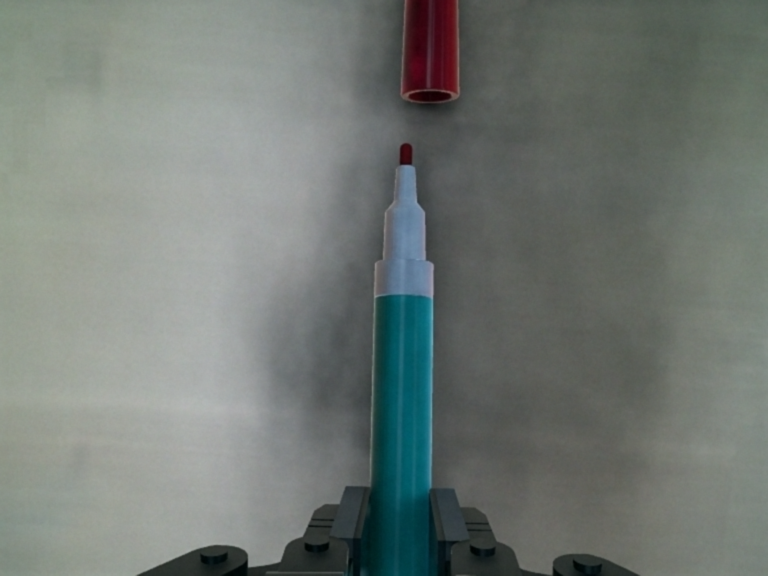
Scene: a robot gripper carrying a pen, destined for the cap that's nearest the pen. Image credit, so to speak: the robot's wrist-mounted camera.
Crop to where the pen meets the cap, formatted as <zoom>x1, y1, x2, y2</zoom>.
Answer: <zoom>300, 50, 530, 280</zoom>
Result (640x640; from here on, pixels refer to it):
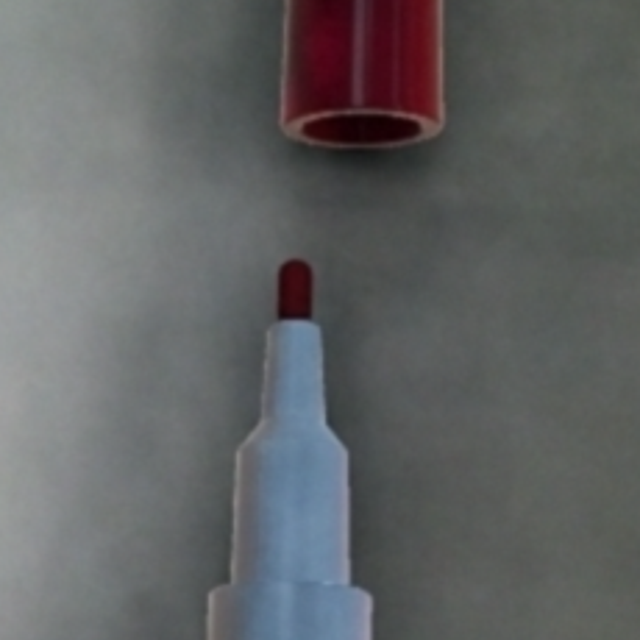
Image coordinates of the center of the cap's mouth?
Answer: [361, 129]
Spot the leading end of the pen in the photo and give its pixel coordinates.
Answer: [295, 260]
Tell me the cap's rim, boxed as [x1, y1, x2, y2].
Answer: [302, 114, 420, 143]
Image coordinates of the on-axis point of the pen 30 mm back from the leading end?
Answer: [290, 552]
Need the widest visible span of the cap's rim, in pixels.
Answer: 118 px
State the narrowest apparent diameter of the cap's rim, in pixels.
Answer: 29 px
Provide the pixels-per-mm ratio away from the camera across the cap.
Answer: 2.4
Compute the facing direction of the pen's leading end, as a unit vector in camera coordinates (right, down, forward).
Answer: [0.02, -0.99, 0.14]
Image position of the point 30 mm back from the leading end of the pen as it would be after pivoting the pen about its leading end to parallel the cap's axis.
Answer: [291, 558]
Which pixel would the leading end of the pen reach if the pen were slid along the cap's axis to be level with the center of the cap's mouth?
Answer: [297, 114]
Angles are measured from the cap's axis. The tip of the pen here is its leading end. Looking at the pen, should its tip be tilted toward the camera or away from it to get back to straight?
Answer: toward
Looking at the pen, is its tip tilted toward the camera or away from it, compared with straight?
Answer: away
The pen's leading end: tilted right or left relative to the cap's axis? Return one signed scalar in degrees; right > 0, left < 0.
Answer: 0
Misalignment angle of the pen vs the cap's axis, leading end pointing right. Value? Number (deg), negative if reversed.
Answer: 0
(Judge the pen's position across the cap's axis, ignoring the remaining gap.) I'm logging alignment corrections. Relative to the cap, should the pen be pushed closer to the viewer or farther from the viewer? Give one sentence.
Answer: It should be pushed farther from the viewer.
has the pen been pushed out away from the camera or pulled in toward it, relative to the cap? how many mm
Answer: pulled in toward the camera, 6.1 mm
